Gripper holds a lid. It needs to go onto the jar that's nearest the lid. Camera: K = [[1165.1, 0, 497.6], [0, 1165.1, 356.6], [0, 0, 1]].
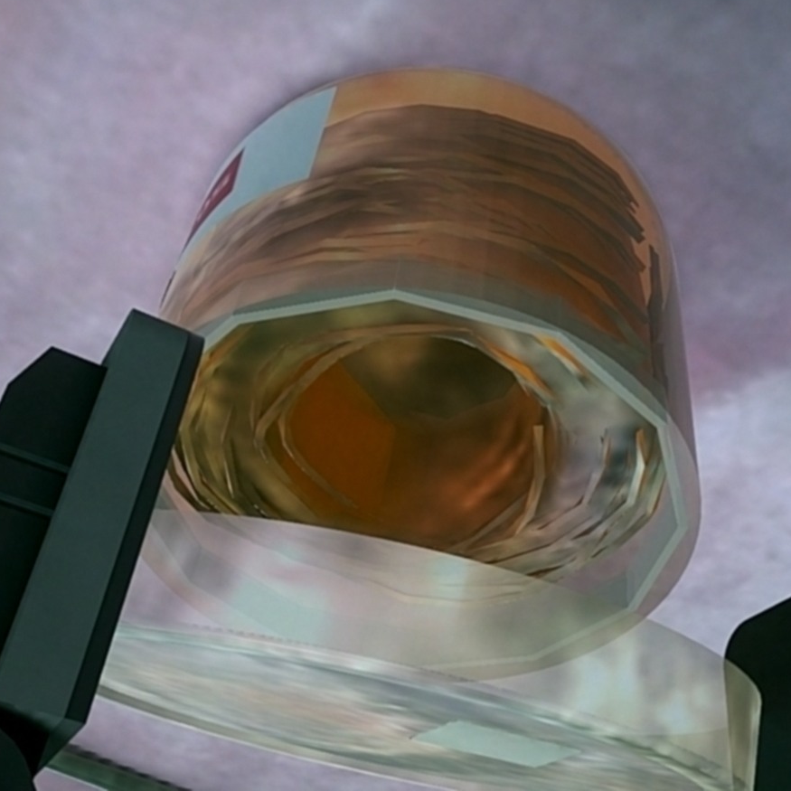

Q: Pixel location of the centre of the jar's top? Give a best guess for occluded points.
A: [404, 511]

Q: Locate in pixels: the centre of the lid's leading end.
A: [390, 644]

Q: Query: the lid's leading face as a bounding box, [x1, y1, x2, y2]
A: [21, 509, 761, 734]

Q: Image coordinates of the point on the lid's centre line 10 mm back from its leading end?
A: [370, 728]

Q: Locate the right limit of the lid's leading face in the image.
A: [742, 722]

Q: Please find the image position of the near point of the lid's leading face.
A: [387, 540]

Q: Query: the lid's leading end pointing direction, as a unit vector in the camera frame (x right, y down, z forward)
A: [0.19, -0.88, 0.44]

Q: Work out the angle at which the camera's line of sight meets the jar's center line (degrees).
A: 49.8

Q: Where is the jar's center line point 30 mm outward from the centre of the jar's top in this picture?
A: [377, 696]

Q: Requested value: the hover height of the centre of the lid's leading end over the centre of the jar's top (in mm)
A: 27.3

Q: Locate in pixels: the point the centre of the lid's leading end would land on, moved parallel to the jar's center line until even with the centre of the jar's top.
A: [413, 477]

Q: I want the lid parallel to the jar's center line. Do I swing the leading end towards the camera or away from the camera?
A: away

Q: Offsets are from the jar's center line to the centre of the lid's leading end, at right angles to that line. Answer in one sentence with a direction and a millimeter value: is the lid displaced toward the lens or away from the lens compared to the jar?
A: It is displaced 7.5 mm toward the lens.

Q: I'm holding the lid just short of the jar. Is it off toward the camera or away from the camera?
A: It's off toward the camera.

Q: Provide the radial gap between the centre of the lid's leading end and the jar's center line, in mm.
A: 7.5
